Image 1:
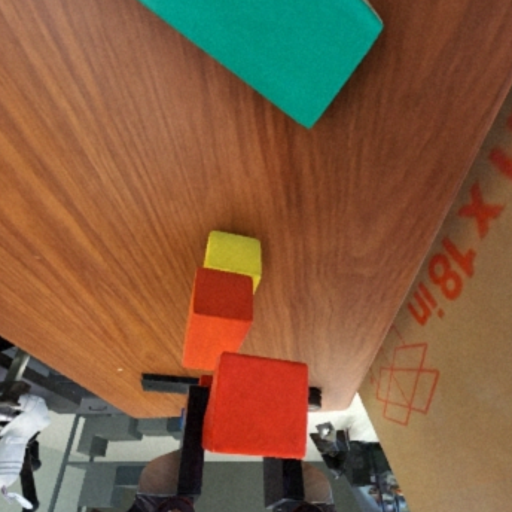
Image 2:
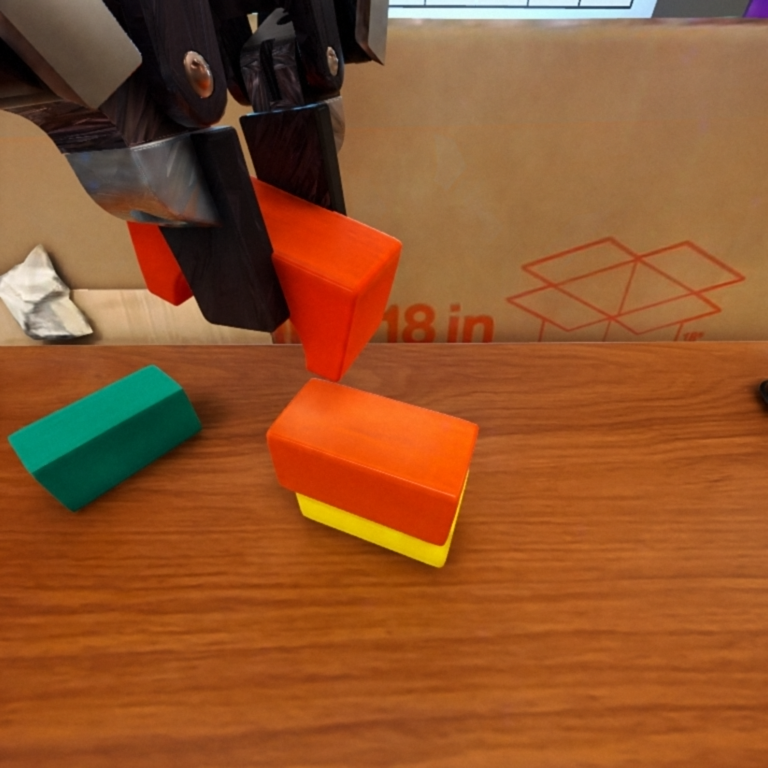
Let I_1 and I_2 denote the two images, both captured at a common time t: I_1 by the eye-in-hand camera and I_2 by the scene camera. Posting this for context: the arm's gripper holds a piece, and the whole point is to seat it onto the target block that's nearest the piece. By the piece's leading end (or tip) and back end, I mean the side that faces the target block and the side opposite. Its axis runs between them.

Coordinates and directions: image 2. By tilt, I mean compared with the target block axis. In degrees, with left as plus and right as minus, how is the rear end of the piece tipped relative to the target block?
-11°
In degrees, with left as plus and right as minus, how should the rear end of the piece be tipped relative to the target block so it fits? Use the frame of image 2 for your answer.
+11°
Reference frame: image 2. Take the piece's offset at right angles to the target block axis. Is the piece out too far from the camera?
Yes
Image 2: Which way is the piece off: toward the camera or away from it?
Away from the camera, 27 mm.
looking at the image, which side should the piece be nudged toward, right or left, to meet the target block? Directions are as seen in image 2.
right
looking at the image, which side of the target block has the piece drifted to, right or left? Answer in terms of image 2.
left
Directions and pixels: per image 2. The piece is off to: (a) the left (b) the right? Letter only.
a
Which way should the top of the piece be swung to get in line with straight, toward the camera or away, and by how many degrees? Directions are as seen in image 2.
Away from the camera, 9°
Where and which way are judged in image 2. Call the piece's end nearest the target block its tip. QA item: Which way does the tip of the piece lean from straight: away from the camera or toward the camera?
The tip leans 9° away from the camera.
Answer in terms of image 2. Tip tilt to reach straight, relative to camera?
9° toward the camera.
